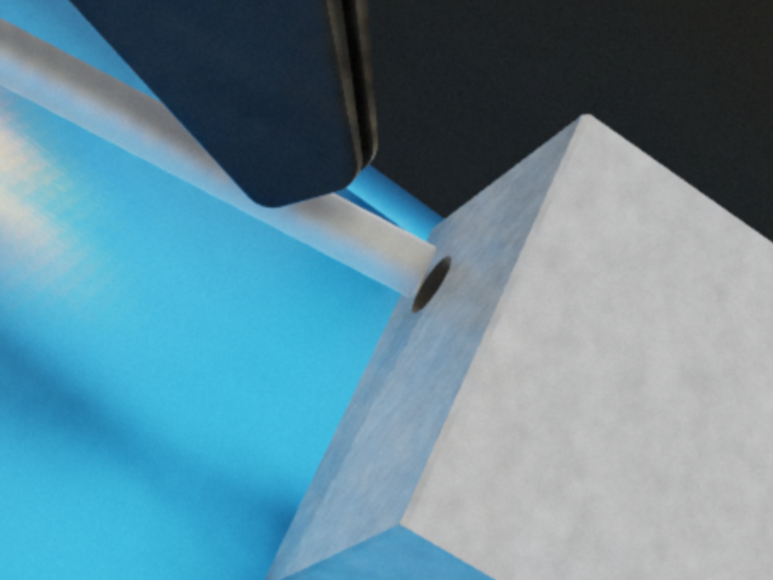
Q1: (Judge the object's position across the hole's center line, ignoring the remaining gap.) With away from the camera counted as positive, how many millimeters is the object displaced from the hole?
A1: 1.7 mm

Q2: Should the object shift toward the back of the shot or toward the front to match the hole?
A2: Toward the front

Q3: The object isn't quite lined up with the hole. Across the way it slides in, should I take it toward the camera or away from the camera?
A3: toward

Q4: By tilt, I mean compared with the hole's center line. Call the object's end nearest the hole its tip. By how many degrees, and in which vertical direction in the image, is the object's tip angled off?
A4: 5° up

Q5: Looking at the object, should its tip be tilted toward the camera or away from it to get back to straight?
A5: away

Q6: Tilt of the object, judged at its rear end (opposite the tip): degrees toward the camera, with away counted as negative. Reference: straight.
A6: -13°
